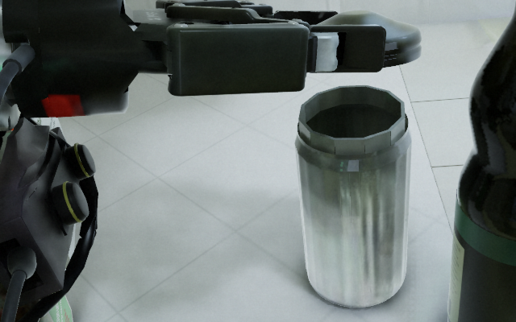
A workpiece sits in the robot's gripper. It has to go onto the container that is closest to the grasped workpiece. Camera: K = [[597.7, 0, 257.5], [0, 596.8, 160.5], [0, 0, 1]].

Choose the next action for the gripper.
Tilt the workpiece's top 15° closer to the camera, pivoting on its lower end. Shift the workpiece 3.3 mm left and 1.3 mm farther from the camera. Then push it straight on.
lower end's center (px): (355, 55)
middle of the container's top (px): (351, 110)
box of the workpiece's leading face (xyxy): [293, 43, 421, 70]
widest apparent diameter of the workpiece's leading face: 128 px
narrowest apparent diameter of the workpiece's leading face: 26 px
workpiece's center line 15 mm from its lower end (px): (355, 27)
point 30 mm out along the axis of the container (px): (350, 63)
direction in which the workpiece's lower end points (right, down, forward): [0.07, 0.93, 0.36]
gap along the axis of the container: 35.0 mm
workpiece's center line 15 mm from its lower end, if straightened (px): (355, 29)
